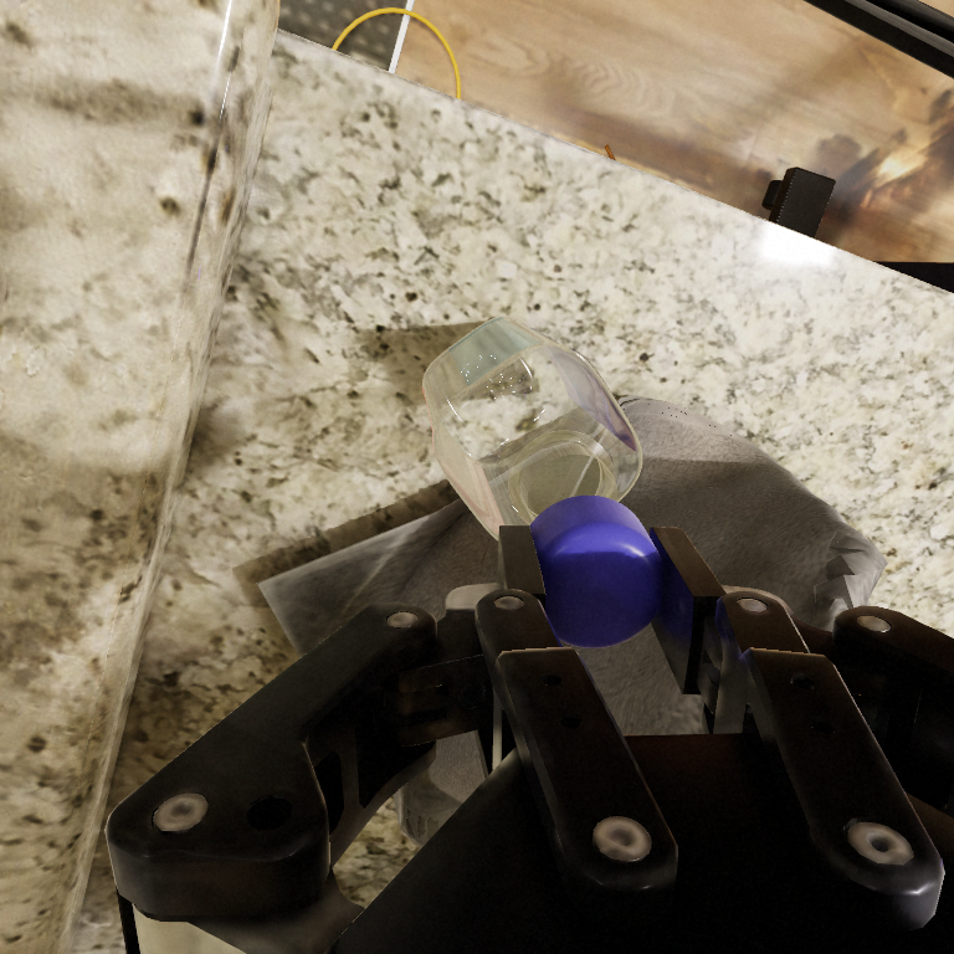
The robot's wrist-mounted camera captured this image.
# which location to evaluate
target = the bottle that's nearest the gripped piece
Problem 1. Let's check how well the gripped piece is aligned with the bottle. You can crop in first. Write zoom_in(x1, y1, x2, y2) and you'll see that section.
zoom_in(440, 350, 680, 590)
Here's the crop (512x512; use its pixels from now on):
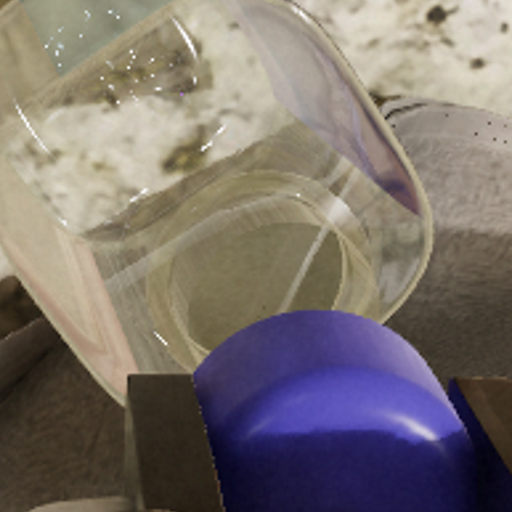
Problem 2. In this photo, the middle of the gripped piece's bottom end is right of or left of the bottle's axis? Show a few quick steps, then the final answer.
Leading end at [308, 437], bottle at [284, 317]
Gap along the axis ≈ 26.9 mm
Pushed straight on, it lands at [258, 354]
Its miss has a component of 24.9 px left
Scale that way ≈ 7.61 px/mm
Offset = 24.9 / 7.61 = 3.3 mm
=> Left
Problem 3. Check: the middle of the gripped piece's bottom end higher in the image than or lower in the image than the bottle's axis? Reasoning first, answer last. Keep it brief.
Leading end at [308, 437], bottle at [284, 317]
Gap along the axis ≈ 26.9 mm
Pushed straight on, it lands at [258, 354]
Its miss has a component of 36.8 px down in the image
Scale that way ≈ 7.29 px/mm
Offset = 36.8 / 7.29 = 5.0 mm
=> Lower
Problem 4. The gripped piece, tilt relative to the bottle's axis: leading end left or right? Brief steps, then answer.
Leading end at [308, 437]
10 mm back along its center line: [324, 477]
If it were straight, that would be at [330, 475]
The difference has a component of 6.1 px left
At about 9.17 px/mm, that's 6.1 / 9.17 = 0.7 mm
Its rear end leans asin(0.7 / 10) = 4° that way, so its leading end points right
=> Right
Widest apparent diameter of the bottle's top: 197 px
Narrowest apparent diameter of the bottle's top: 180 px
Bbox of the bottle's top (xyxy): [186, 222, 382, 408]
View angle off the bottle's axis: 23 degrees
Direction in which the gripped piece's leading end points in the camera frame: [-0.03, -0.32, 0.95]
